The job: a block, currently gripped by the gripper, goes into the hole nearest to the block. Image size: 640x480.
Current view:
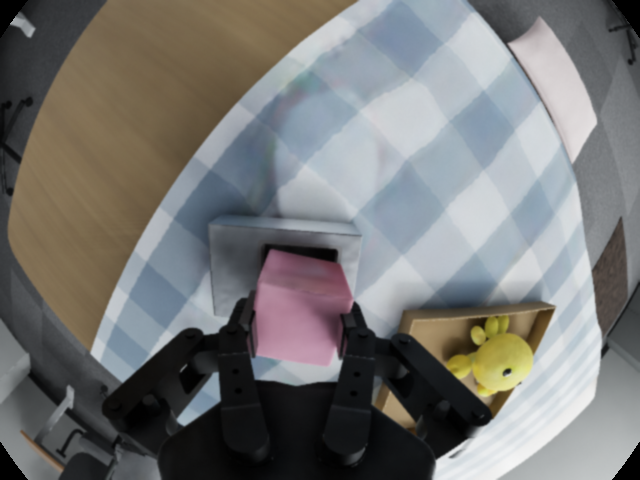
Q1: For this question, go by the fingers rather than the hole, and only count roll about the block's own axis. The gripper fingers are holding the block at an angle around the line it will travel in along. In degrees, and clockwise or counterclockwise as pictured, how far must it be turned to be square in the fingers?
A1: 11 degrees, counterclockwise
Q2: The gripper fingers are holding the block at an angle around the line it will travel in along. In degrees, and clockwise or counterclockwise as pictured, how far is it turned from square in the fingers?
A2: 11 degrees, clockwise
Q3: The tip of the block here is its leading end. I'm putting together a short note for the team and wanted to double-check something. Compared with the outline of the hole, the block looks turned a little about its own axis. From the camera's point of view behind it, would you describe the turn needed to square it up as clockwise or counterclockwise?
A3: Counterclockwise
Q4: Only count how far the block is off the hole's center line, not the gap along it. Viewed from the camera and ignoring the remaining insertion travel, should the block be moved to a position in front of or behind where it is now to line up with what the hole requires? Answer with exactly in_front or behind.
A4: in_front
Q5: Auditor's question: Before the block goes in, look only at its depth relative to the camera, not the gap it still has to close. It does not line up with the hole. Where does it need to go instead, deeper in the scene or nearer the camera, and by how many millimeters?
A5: Nearer the camera, 4.7 mm
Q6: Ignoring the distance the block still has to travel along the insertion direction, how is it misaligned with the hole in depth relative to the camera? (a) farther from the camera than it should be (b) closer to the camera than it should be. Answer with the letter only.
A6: a
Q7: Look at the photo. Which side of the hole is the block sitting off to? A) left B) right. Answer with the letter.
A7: B
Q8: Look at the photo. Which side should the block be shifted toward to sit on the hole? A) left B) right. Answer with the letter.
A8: A
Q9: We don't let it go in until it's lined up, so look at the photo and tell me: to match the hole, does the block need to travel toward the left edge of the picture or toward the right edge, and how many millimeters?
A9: Toward the left edge, 1.1 mm
